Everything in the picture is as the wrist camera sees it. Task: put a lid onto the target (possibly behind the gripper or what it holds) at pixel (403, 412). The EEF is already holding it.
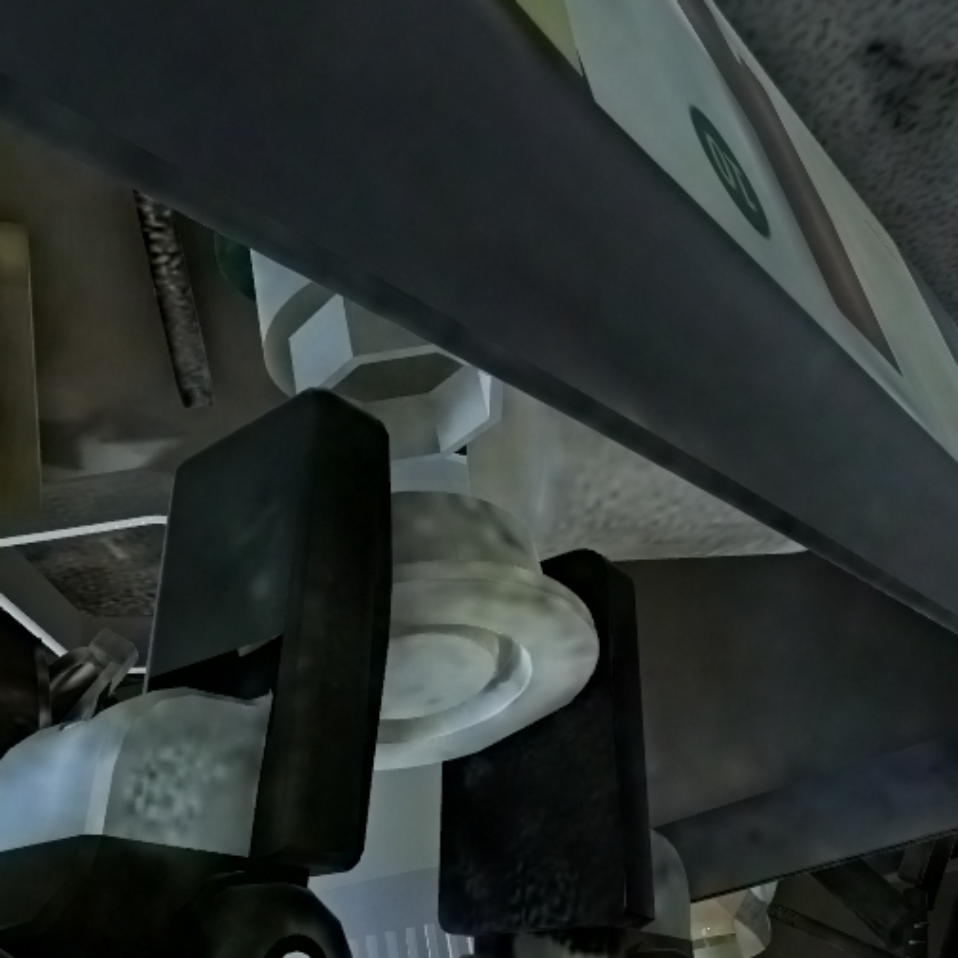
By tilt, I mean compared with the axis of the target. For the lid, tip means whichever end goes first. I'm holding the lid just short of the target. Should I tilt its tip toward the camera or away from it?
Toward the camera.

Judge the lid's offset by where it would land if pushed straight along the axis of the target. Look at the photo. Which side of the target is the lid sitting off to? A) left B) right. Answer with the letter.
A

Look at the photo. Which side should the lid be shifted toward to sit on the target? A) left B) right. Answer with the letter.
B

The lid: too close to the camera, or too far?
Too close
